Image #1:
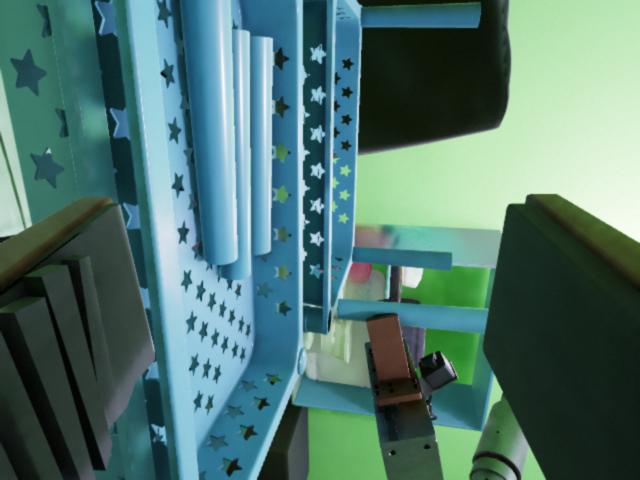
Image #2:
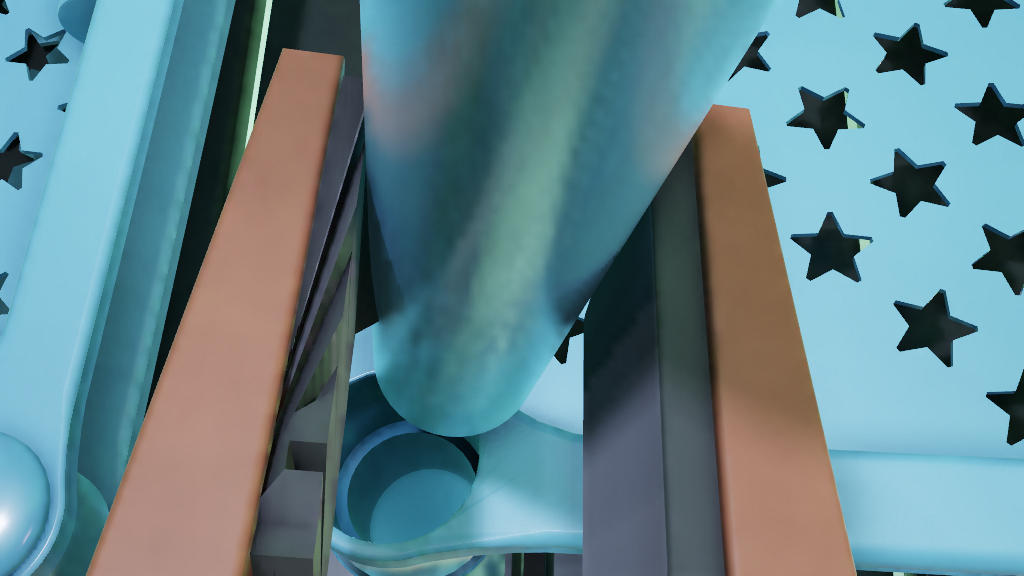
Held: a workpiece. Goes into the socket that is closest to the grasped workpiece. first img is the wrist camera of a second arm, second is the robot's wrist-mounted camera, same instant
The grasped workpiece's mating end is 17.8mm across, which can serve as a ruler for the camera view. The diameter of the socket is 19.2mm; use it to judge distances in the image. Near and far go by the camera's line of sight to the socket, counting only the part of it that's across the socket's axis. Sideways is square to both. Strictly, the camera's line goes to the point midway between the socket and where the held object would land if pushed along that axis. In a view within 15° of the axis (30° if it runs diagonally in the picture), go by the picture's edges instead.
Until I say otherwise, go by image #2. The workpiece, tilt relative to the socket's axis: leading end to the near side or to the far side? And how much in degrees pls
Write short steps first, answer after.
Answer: Leading end at [455, 359]
50 mm back along its center line: [509, 159]
If it were straight, that would be at [381, 96]
The difference has a component of 95.5 px to the near side
At about 12.51 px/mm, that's 95.5 / 12.51 = 7.6 mm
Its tail end leans asin(7.6 / 50) = 9° that way, so its leading end points to the far side
Final answer: Far side, 9 degrees

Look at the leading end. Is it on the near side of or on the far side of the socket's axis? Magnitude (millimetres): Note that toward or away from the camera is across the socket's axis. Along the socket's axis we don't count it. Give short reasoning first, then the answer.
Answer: Image #2: leading end at [455, 359], socket at [390, 453]
Image #1: leading end at [337, 308], socket at [329, 321]
Let g be the gap along the axis, d the offset away from image #2's camera, and s the offset to the right in image #2
s ≈ 10.3 mm
In image #2 it looks 5.6 mm out along the axis: 0.32 g + 0.94 d - 0.12 s = 5.6
In image #1 it looks 5.4 mm out along the axis: 0.99 g - 0.12 d + 0.08 s = 5.4
Solving: g = 5.3 mm, d = 5.5 mm
Final answer: Far side, 5.5 mm

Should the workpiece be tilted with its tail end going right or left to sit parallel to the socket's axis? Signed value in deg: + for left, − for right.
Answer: 7

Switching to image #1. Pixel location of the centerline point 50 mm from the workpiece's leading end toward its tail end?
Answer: [394, 313]

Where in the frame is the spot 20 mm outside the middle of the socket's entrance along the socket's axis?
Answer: [352, 323]

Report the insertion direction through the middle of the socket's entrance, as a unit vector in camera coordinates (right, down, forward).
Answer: [-0.98, -0.07, 0.18]

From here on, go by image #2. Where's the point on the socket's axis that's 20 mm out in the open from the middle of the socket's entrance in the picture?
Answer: [357, 392]

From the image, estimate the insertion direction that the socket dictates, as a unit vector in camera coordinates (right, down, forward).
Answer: [0.06, 0.42, 0.91]

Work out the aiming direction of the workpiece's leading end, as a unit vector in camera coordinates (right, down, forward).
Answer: [-0.12, 0.33, 0.94]

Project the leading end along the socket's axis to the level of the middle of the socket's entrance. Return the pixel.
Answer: [459, 376]

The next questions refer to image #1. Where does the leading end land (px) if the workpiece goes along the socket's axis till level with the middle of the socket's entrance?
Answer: [331, 308]

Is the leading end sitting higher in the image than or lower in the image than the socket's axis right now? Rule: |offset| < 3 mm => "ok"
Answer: Higher

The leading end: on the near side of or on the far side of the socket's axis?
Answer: Far side

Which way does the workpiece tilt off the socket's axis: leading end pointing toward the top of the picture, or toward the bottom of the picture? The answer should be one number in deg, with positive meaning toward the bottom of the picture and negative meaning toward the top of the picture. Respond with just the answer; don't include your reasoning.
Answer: 1
